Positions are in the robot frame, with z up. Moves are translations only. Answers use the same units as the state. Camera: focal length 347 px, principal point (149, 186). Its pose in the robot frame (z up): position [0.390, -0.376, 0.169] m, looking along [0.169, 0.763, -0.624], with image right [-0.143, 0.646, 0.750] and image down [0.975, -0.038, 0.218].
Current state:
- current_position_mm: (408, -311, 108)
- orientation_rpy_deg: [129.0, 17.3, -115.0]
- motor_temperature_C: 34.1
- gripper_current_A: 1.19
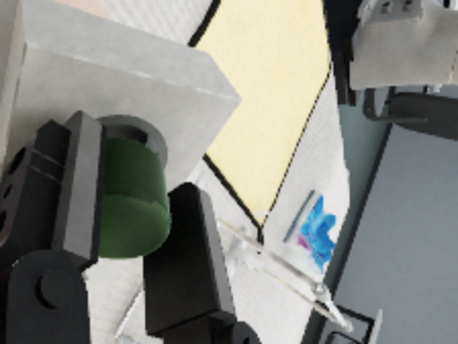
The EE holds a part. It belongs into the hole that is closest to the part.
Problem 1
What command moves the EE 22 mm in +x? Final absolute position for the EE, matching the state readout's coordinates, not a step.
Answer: (430, -311, 108)

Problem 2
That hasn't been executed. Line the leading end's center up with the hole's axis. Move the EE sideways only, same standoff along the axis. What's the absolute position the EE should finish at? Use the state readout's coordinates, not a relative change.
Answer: (409, -310, 107)
